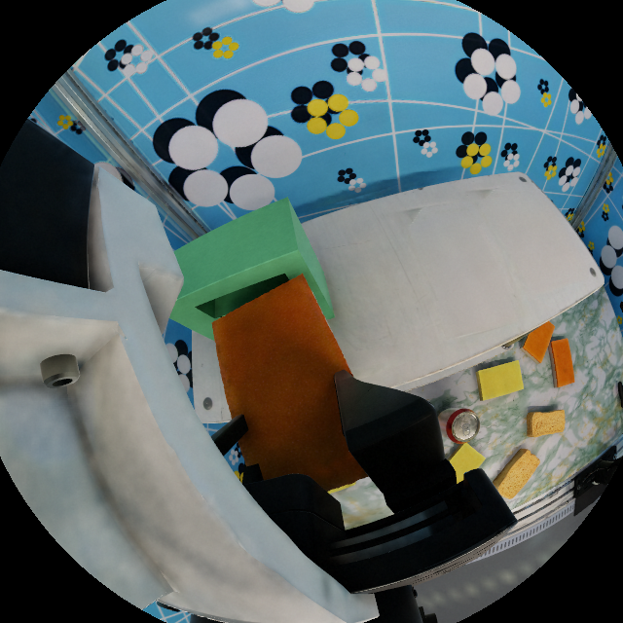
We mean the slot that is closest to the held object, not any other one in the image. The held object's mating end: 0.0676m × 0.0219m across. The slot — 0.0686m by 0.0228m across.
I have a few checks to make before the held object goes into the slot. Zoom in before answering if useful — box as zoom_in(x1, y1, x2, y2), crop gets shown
zoom_in(60, 160, 440, 540)
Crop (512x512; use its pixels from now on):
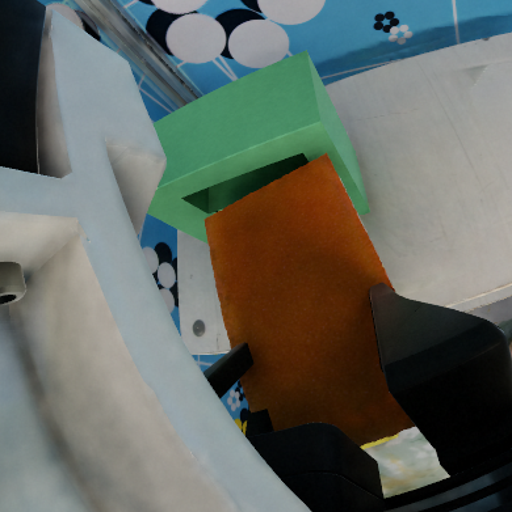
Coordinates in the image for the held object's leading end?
[271, 196]
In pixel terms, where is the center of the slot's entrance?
[247, 187]
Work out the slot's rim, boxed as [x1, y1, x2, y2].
[181, 152, 320, 214]
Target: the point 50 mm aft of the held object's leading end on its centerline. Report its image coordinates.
[303, 292]
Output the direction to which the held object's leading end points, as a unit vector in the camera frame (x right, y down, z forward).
[-0.36, -0.80, 0.49]
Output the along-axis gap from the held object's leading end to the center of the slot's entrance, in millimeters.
7.2 mm
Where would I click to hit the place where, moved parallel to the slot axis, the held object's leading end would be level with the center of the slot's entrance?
[270, 184]
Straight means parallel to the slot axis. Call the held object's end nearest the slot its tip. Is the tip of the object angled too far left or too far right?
Too far left
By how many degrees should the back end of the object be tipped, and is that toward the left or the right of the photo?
10°, toward the left.
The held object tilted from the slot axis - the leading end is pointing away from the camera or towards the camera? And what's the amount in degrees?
away, 6 degrees
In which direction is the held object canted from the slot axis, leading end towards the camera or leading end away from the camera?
away
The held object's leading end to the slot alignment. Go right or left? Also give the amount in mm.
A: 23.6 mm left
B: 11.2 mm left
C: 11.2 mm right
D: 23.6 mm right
B
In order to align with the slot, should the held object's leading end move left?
yes
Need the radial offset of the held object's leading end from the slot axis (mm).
11.3 mm
